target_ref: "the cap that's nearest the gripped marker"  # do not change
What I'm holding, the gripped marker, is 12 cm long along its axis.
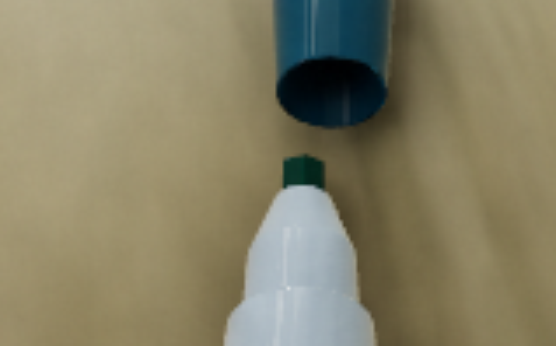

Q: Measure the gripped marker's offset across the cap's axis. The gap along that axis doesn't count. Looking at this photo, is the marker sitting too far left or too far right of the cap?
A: It's sitting too far left.
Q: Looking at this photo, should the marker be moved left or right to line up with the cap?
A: It should be moved right.
